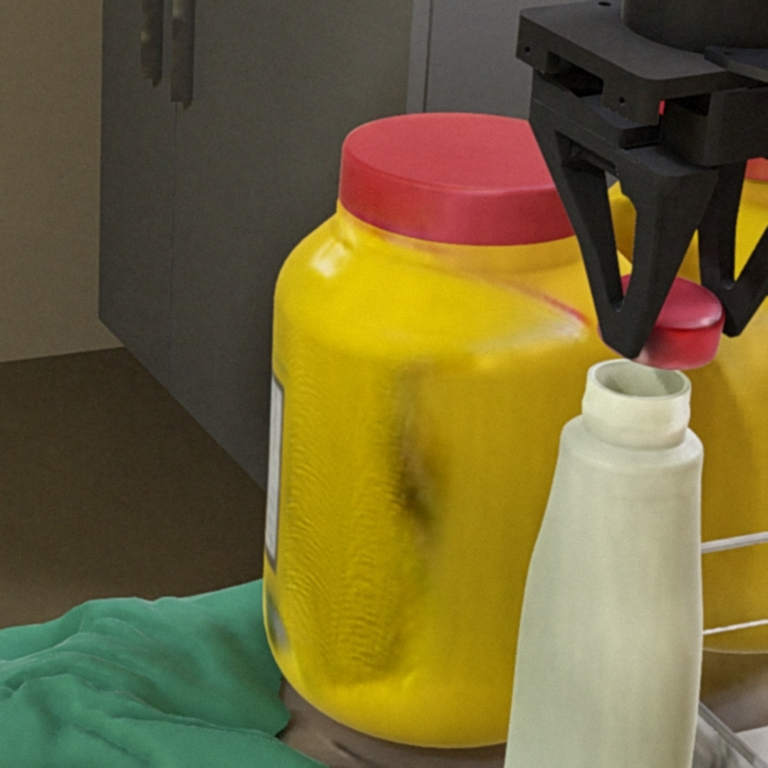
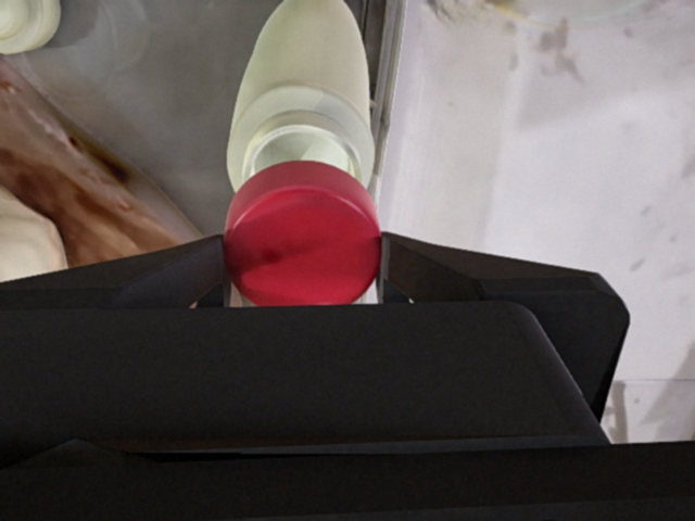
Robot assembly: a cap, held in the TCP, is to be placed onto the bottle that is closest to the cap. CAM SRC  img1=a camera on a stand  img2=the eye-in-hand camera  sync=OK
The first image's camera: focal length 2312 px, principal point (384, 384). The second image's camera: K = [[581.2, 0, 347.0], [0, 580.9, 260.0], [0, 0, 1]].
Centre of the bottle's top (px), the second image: (302, 184)
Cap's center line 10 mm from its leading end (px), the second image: (303, 250)

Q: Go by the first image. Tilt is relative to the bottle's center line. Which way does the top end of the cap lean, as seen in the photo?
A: Right

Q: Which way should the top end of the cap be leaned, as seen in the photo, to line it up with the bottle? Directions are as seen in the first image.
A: Left
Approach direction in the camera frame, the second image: [-0.08, -0.43, 0.90]

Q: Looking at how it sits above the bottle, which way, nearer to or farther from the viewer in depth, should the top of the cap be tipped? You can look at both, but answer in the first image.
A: Away from the viewer

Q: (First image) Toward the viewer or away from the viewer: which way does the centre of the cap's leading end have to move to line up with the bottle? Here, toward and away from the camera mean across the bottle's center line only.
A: Away

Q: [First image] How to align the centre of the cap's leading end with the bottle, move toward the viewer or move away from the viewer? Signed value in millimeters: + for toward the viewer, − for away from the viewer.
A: -5
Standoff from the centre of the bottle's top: 16 mm
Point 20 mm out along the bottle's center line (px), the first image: (646, 319)
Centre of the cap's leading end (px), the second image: (303, 228)
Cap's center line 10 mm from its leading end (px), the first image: (663, 310)
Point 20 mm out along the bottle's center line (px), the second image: (303, 210)
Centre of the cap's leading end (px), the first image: (657, 338)
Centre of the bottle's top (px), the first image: (639, 378)

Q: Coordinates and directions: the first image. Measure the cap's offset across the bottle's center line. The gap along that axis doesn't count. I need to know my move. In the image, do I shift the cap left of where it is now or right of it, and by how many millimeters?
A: Left of it, 4 mm

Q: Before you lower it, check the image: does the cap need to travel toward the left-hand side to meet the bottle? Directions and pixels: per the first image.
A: Yes
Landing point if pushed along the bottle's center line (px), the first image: (651, 385)
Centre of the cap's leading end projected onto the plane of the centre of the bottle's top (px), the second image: (302, 206)

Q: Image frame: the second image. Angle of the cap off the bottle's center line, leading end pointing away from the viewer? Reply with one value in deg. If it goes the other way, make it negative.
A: -9
